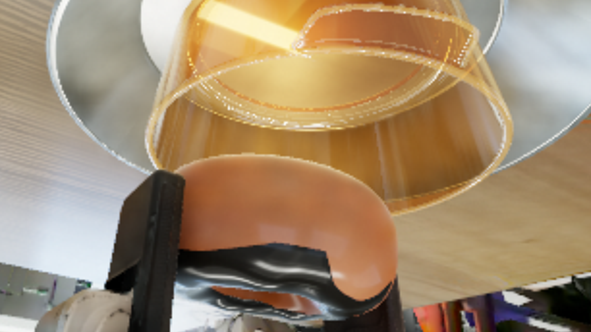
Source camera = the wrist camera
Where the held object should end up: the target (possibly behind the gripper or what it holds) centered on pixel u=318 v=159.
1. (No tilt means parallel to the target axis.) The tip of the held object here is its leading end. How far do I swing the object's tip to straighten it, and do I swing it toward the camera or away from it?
6°, away from the camera

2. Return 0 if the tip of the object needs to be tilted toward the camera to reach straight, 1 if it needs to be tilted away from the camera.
1

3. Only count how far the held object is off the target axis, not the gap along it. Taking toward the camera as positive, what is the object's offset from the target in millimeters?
-4 mm
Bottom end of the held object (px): (269, 185)
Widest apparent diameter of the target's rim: 352 px
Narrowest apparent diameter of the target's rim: 165 px
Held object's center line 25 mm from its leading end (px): (261, 289)
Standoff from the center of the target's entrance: 5 mm
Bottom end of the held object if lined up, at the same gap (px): (319, 178)
